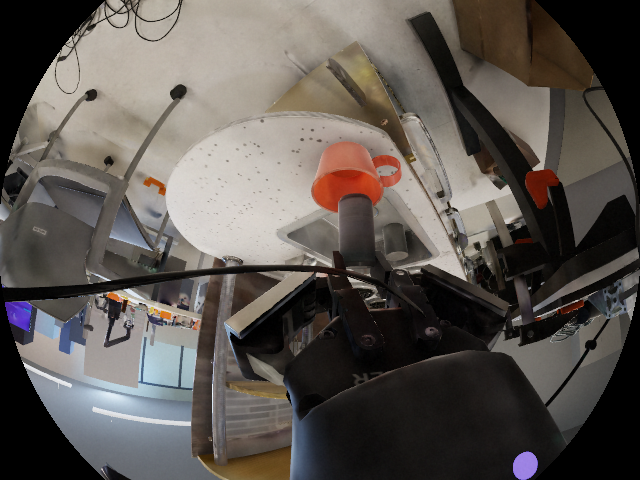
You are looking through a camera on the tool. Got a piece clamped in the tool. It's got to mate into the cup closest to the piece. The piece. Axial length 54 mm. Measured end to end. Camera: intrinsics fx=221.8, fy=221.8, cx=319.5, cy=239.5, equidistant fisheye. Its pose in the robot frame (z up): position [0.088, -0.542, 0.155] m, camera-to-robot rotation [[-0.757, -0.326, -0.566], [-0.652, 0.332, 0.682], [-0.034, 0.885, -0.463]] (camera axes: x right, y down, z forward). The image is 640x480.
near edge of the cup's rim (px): (345, 170)
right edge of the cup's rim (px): (381, 192)
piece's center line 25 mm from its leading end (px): (356, 229)
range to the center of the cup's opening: 17.8 cm
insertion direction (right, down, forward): [0.03, -0.89, 0.46]
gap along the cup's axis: 3.7 mm
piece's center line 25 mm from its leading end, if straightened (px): (356, 226)
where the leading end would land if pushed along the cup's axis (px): (354, 195)
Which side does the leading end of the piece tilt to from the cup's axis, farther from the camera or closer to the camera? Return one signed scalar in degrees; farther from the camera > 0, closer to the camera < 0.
-15
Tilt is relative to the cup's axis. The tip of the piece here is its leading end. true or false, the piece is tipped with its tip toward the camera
true
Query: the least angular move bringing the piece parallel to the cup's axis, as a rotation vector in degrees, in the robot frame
[10, 11, 0]
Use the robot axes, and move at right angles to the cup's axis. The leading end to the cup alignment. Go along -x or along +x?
+x
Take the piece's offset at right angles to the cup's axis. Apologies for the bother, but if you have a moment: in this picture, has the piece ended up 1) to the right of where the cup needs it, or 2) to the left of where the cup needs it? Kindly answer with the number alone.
1
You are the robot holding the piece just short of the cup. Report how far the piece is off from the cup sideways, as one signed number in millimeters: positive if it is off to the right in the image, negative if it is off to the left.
+5.6 mm
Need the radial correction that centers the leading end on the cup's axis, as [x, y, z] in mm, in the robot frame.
[5.4, 2.8, 0.0]
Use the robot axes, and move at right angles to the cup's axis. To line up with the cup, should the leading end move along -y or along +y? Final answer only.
+y
